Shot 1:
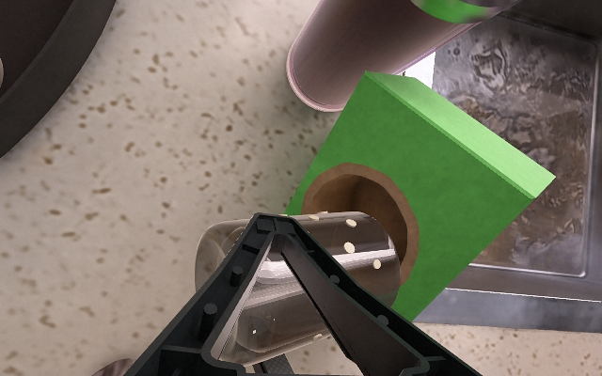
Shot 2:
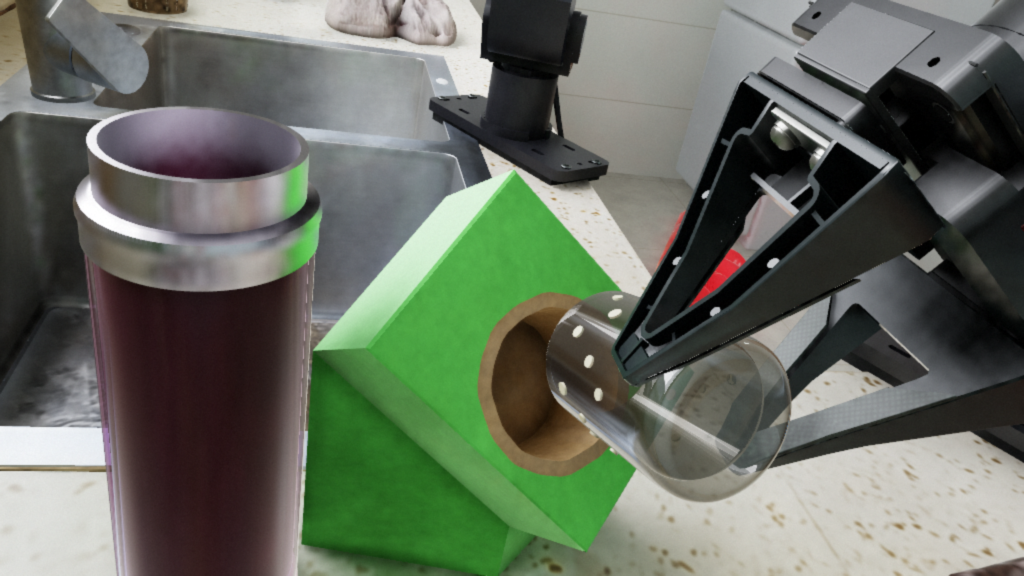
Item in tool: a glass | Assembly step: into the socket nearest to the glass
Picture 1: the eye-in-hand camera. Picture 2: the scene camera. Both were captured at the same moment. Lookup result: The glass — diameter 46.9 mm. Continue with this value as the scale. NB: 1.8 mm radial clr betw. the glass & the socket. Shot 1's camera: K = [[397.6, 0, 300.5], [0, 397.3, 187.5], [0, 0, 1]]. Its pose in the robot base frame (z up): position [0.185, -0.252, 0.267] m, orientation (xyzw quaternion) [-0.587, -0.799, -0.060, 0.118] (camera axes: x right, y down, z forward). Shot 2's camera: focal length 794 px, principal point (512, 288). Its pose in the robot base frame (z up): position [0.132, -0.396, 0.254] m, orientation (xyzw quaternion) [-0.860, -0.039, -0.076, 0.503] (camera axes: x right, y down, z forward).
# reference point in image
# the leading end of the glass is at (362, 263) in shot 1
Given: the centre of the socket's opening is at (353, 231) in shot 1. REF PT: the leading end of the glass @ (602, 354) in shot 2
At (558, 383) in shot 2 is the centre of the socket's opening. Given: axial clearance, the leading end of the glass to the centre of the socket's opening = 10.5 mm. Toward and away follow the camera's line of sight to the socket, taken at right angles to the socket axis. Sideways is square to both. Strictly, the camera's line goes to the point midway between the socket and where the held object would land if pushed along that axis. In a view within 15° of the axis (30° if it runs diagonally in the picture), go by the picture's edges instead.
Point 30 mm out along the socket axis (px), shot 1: (312, 250)
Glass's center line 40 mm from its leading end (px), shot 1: (277, 282)
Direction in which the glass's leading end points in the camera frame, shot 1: [0.83, -0.06, 0.55]
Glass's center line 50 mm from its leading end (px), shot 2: (697, 407)
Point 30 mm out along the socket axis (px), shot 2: (615, 385)
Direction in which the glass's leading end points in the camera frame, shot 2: [-0.41, -0.21, 0.89]
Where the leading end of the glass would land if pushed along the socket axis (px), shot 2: (583, 354)
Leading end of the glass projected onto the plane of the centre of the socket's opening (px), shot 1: (374, 256)
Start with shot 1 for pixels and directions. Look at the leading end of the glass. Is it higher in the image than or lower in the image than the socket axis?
Lower
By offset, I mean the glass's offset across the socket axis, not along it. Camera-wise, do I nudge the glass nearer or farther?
farther
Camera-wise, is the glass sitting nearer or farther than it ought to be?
nearer
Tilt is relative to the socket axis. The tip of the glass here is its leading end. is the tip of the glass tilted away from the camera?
no
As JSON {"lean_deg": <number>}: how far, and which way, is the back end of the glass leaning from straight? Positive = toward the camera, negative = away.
{"lean_deg": -13}
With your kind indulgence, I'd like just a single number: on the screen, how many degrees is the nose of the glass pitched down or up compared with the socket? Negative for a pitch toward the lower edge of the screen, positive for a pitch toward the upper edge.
-13°
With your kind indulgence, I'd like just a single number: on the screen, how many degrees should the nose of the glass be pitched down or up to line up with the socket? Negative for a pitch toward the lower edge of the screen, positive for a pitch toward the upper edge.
+13°
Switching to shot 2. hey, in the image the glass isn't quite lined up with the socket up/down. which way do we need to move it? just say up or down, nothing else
down
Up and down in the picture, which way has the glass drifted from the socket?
Up
